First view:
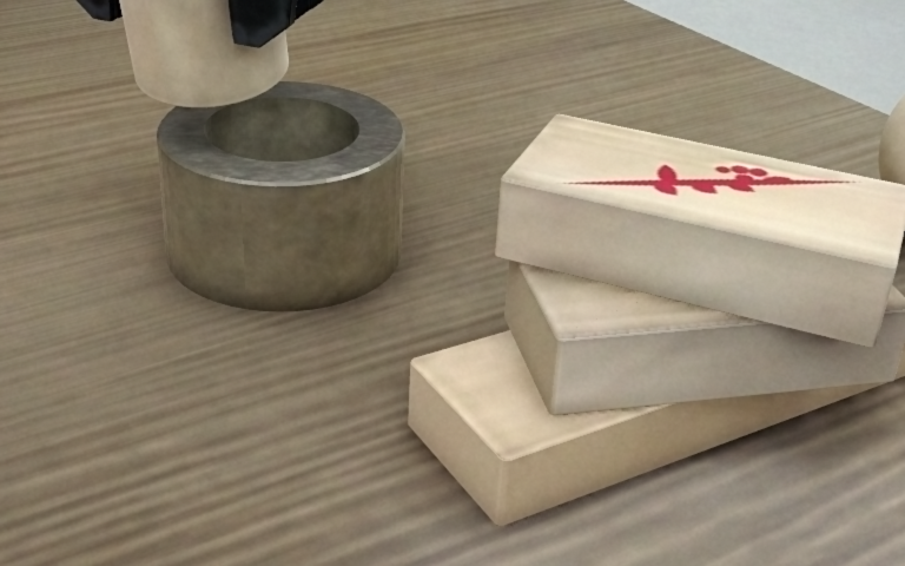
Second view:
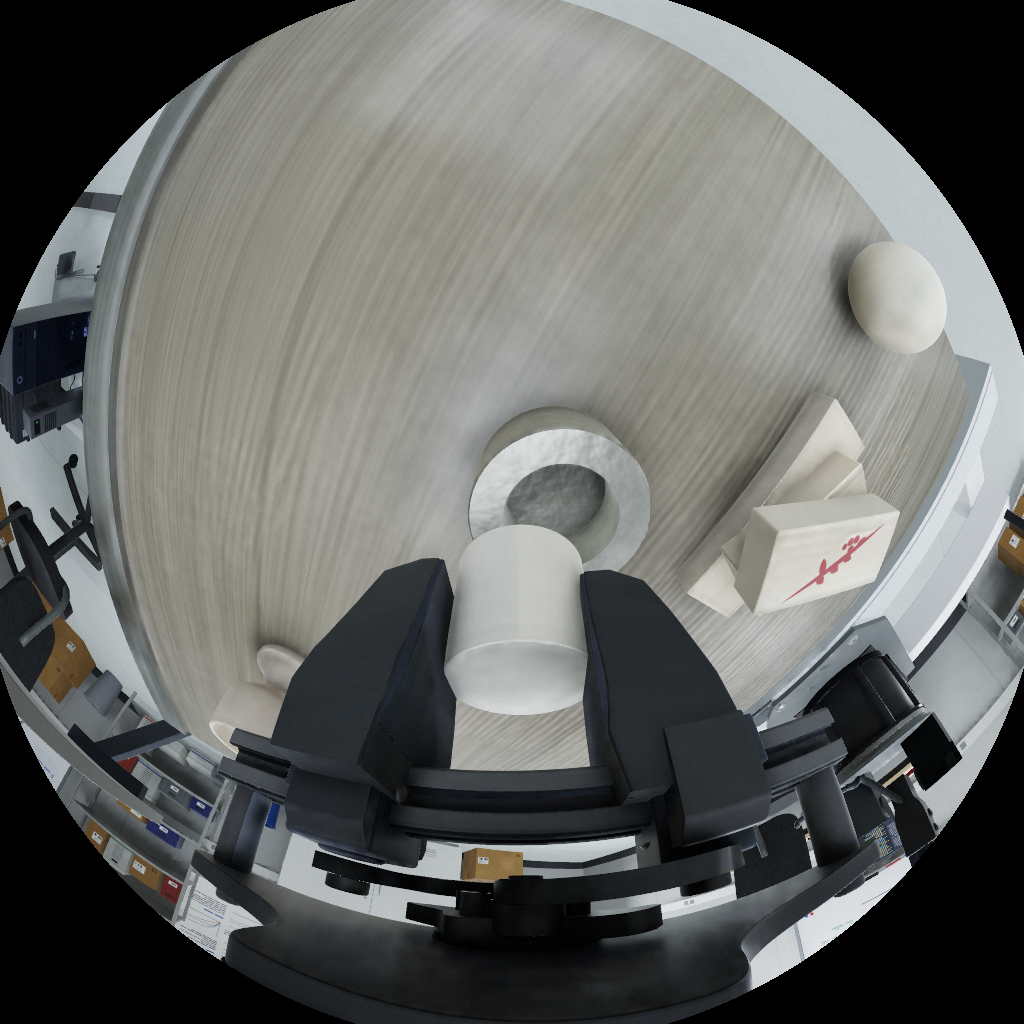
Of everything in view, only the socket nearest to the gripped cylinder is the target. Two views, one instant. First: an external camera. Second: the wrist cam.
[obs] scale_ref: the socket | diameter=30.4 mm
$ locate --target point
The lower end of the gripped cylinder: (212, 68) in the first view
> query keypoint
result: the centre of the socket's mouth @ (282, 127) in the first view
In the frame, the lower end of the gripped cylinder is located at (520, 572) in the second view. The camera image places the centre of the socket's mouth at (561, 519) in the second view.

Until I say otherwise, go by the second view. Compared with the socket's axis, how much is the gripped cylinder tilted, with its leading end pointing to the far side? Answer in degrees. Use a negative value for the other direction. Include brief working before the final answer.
Leading end at (520, 572)
20 mm back along its center line: (521, 642)
If it were straight, that would be at (521, 632)
The difference has a component of 10.8 px to the far side
At about 3.5 px/mm, that's 10.8 / 3.5 = 3.1 mm
Its rear end leans asin(3.1 / 20) = 9° that way, so its leading end points to the near side
=> -9
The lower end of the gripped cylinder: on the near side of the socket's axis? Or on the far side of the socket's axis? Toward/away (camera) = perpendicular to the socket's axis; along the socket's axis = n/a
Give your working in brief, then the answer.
The second view: leading end at (520, 572), socket at (561, 519)
The first view: leading end at (212, 68), socket at (282, 127)
Let g be the gap along the axis, d the offset away from the second view's camera, and s the offset to the right in the second view
s ≈ -11.4 mm
In the second view it looks 10.0 mm out along the axis: 0.48 g + 0.87 d + 0.11 s = 10.0
In the first view it looks 11.3 mm out along the axis: 0.91 g - 0.37 d - 0.19 s = 11.3
Solving: g = 12.5 mm, d = 6.0 mm
=> Far side
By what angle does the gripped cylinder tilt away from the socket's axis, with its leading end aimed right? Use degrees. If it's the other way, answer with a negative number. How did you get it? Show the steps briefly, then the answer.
Leading end at (520, 572)
20 mm back along its center line: (521, 642)
If it were straight, that would be at (521, 632)
The difference has a component of 1.6 px left
At about 5.1 px/mm, that's 1.6 / 5.1 = 0.3 mm
Its rear end leans asin(0.3 / 20) = 1° that way, so its leading end points right
=> 1
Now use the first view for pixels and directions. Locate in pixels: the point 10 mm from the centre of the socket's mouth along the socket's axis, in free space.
(281, 80)
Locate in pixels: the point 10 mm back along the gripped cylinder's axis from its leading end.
(205, 21)
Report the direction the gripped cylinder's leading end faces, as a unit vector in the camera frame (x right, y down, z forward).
[0.02, 0.78, 0.63]
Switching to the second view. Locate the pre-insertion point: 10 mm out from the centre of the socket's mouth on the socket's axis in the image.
(566, 539)
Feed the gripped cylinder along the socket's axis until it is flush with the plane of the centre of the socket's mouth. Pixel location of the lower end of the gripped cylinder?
(520, 545)
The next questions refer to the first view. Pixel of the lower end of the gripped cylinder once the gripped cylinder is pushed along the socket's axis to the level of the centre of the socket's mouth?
(215, 128)
